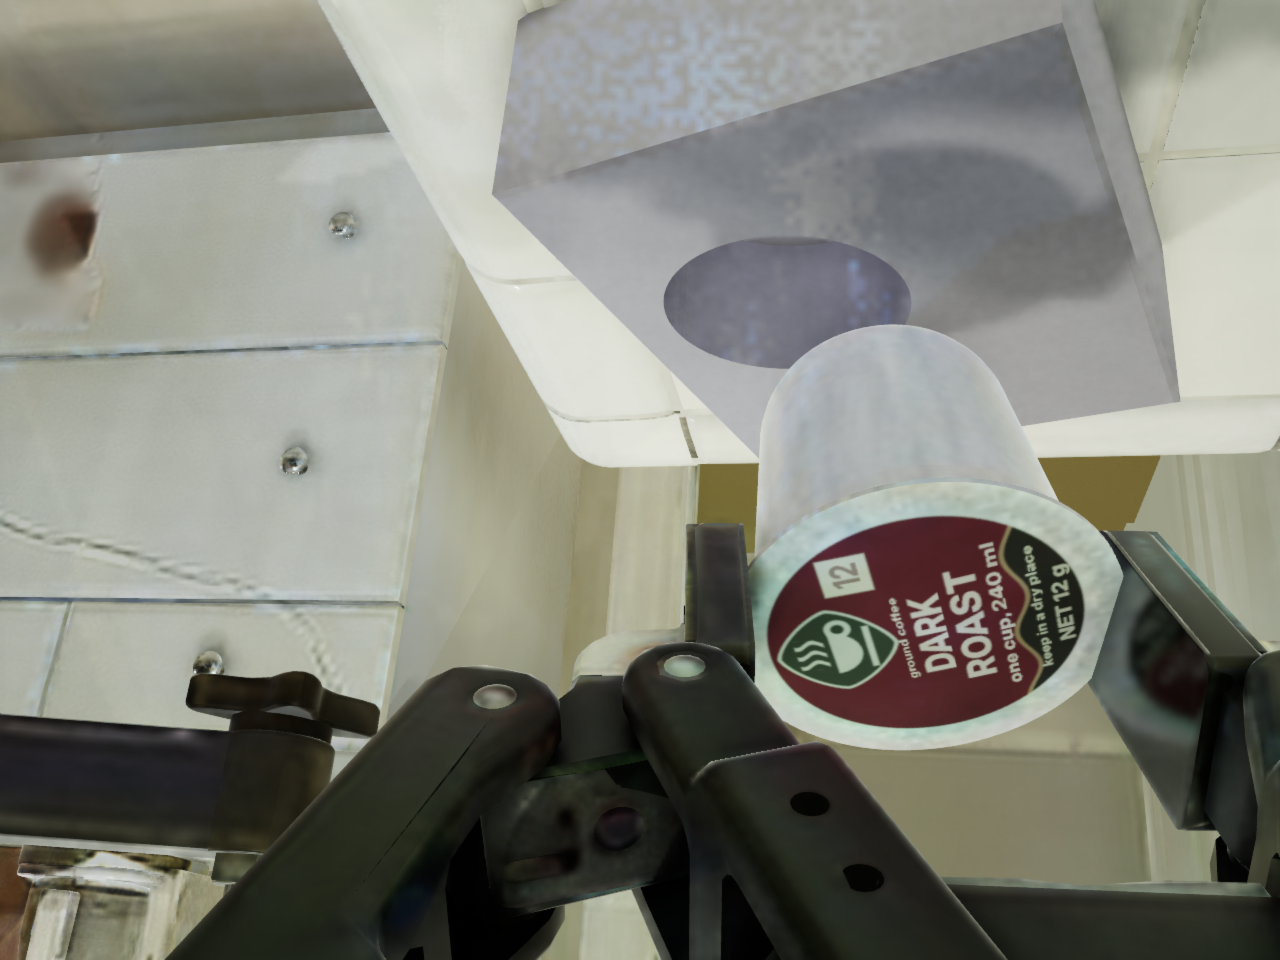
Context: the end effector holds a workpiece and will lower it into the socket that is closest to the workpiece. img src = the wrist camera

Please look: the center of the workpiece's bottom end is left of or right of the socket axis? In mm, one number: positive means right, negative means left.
16

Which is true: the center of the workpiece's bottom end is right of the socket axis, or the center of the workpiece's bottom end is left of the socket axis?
Right

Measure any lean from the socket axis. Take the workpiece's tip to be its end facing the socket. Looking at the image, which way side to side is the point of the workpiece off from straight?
Left

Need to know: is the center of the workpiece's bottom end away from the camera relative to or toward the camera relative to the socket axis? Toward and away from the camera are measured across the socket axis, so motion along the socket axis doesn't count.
Toward

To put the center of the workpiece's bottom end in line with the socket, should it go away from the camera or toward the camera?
Away

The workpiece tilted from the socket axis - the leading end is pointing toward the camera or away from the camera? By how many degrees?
Away, 25°

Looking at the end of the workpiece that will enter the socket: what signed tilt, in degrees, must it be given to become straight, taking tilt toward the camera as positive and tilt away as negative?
25°

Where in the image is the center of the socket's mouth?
(785, 308)

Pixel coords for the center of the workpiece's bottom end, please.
(879, 413)

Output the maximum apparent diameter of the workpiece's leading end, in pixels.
229 px

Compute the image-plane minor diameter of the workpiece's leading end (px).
175 px

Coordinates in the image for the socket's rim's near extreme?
(782, 235)

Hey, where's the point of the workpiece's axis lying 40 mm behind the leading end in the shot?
(915, 597)

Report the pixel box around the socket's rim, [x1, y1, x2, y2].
[663, 236, 911, 368]

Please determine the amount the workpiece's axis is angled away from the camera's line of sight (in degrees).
39°

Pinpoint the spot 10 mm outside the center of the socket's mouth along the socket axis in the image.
(784, 357)

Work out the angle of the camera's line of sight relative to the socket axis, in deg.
58°

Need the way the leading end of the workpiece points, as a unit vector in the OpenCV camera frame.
[0.02, -0.65, 0.76]

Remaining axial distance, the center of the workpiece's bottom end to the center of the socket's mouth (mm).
26 mm

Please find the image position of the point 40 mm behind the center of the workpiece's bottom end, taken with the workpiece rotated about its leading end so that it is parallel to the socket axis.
(880, 659)

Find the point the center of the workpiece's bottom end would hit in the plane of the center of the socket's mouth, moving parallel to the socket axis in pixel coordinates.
(878, 276)
